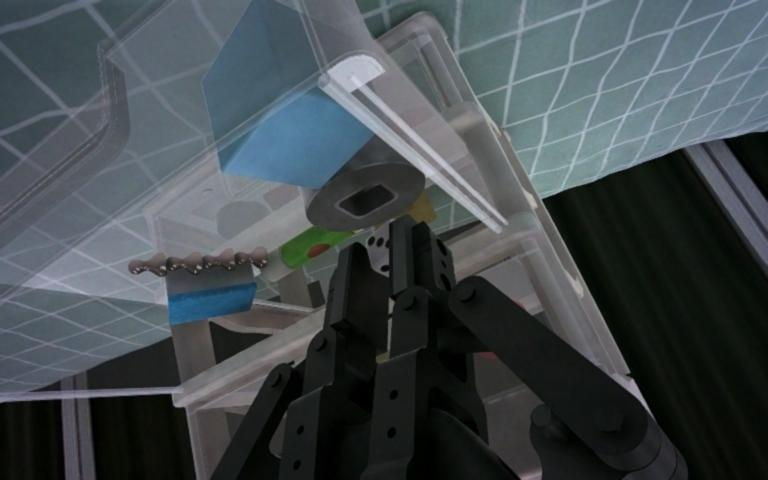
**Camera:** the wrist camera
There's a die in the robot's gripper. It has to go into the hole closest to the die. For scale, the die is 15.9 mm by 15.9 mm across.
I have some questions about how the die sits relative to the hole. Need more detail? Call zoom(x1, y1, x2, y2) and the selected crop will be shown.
zoom(290, 140, 440, 290)
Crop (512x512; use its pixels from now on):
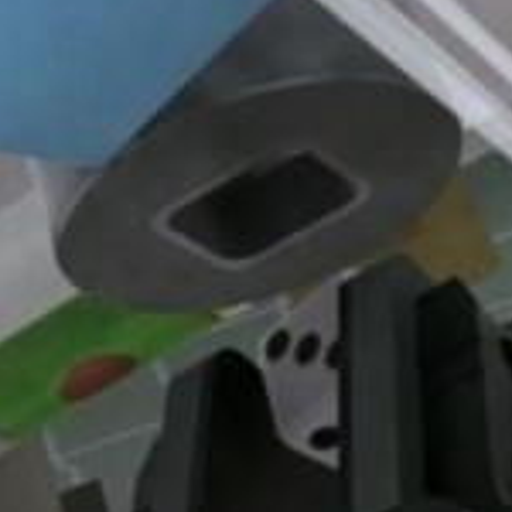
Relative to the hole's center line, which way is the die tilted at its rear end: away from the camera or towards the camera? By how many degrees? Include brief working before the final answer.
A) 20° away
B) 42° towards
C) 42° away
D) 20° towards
If it were straight, the die would be seen about 67° from end-on
It's seen about 47° from end-on
Its rear end leans 67 - 47 = 20° towards the camera, so its leading end points away from the camera
So: D
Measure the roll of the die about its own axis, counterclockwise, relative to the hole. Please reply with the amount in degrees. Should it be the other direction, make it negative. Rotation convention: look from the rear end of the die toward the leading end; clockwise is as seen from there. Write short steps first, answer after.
Across its leading end, its midline runs from (296, 366) to (391, 284)
Matched to the hole, that would run from (287, 359) to (400, 291)
So it's rolled about 13° counterclockwise
So: 13
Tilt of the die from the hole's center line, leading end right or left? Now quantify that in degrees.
3° right
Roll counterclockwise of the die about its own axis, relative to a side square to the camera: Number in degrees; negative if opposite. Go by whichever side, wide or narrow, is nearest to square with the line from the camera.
33
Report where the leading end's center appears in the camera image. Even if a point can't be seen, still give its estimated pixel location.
(343, 325)
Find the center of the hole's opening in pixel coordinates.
(264, 207)
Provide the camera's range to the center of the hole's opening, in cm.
20.0 cm
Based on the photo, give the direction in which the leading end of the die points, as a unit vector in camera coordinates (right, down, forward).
[-0.20, -0.71, 0.68]
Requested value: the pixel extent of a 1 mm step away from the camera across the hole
4.0
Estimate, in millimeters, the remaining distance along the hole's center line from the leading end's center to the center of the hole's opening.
17.8 mm
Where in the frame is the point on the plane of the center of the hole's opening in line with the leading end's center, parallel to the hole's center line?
(295, 194)
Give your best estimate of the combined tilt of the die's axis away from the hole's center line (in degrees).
20
